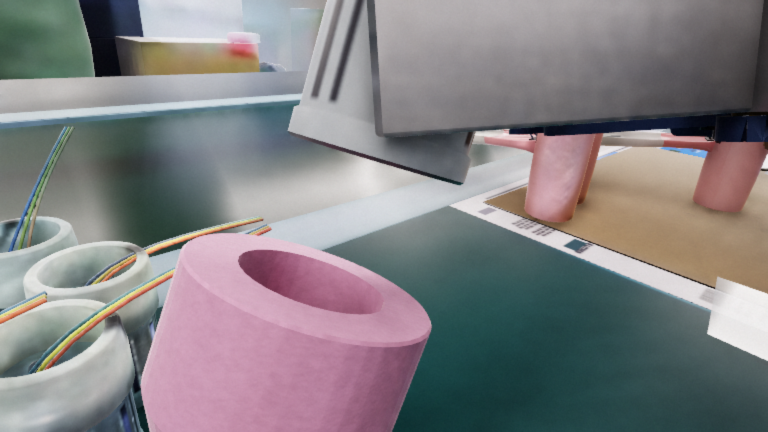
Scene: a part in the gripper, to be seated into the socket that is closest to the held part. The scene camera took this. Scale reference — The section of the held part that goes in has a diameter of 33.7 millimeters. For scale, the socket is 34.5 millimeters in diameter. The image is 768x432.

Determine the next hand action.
Tilt the part's back end 3° to the right, pivoting on its leading end. Move the part 4 mm to the left and 15 mm away from the viewer. Then push it straight in.
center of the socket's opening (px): [314, 278]
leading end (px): [376, 160]
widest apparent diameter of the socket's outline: 153 px
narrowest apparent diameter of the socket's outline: 46 px
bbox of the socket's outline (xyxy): [238, 249, 385, 314]
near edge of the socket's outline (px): [303, 303]
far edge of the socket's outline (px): [321, 260]
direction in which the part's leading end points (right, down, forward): [-0.28, 0.95, 0.13]
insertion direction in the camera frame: [-0.34, 0.93, 0.11]
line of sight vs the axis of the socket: 73°

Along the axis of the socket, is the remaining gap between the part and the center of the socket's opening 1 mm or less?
no
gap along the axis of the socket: 30 mm
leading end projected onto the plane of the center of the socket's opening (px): [324, 305]
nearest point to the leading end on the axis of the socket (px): [358, 153]
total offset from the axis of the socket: 15 mm
